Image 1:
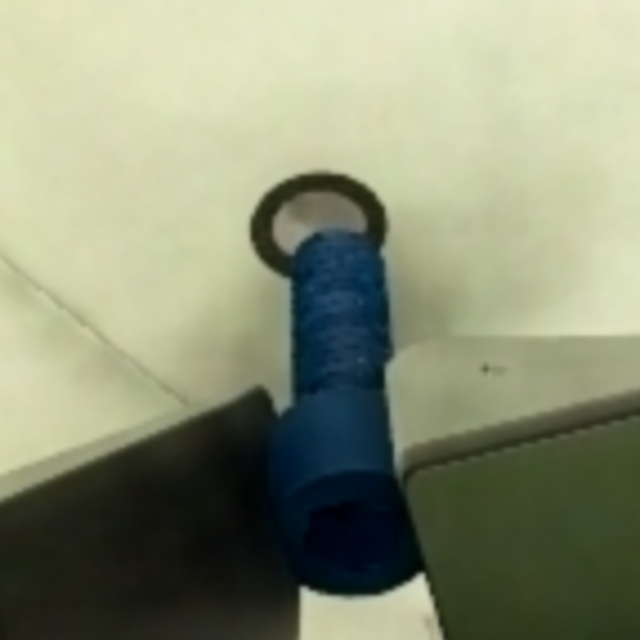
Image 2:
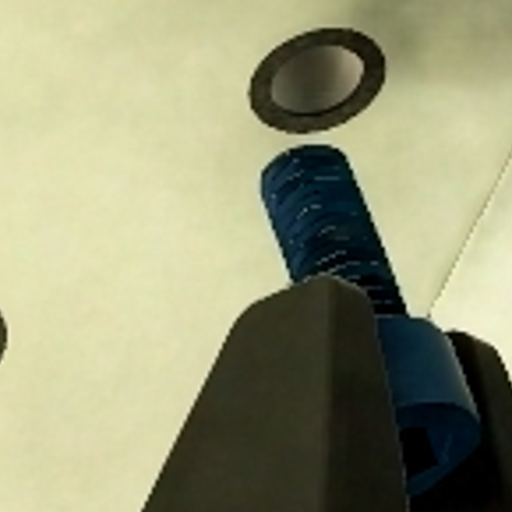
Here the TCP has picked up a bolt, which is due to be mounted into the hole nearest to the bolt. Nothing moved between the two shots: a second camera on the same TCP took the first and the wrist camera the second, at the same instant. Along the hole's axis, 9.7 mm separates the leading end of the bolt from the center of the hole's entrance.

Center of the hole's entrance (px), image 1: (318, 229)
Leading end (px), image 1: (337, 265)
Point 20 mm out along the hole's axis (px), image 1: (331, 387)
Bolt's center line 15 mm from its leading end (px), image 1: (347, 392)
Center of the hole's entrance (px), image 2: (317, 82)
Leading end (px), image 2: (302, 173)
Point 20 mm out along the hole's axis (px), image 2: (380, 246)
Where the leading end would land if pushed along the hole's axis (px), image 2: (276, 97)
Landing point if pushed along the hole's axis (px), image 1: (331, 195)

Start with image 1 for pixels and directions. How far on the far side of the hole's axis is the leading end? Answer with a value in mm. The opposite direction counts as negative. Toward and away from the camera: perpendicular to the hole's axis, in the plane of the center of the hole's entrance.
-3.8

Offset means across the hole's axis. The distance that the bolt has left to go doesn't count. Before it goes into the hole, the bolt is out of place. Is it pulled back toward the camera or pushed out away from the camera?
Pulled back

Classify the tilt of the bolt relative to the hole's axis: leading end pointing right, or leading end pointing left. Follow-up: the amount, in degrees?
1° right

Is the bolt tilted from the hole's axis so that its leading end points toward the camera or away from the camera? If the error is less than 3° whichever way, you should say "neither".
neither

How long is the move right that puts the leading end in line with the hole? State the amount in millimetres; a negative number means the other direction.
-1.4

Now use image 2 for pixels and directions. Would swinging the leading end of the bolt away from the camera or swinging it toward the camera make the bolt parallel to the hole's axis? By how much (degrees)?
1° away
